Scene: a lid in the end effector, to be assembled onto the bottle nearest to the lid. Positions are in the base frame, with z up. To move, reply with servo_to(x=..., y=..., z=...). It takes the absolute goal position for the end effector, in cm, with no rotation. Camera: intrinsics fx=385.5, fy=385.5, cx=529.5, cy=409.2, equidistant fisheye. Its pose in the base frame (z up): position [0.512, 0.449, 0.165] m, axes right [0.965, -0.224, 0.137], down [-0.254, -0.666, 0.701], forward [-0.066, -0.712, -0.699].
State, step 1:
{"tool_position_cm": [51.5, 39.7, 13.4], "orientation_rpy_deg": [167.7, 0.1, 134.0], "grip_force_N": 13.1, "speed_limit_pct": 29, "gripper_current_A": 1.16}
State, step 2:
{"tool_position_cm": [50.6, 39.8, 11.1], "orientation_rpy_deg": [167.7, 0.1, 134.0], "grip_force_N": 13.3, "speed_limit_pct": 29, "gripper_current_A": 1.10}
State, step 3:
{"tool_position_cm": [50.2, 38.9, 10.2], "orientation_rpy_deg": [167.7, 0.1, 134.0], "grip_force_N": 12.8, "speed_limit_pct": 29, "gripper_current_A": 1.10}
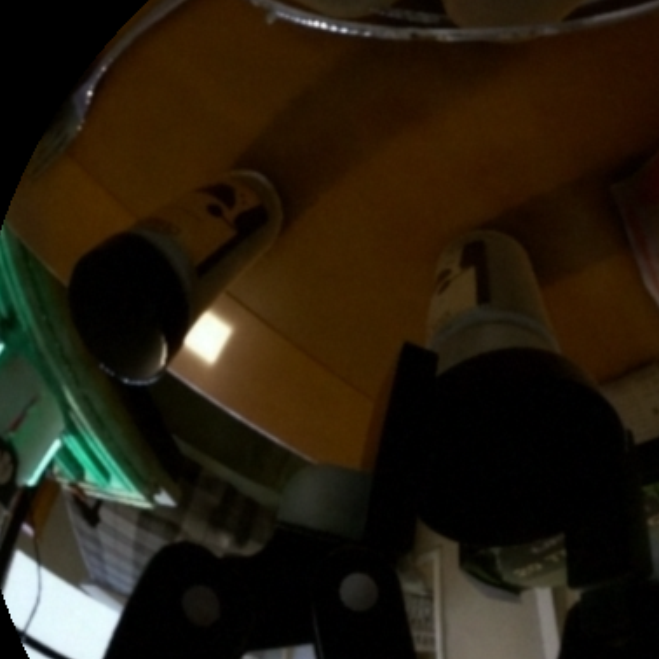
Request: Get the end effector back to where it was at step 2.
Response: servo_to(x=50.6, y=39.8, z=11.1)
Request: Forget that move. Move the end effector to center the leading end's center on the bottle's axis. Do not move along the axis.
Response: servo_to(x=49.8, y=37.9, z=10.2)
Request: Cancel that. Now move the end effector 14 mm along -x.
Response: servo_to(x=48.8, y=38.9, z=10.2)
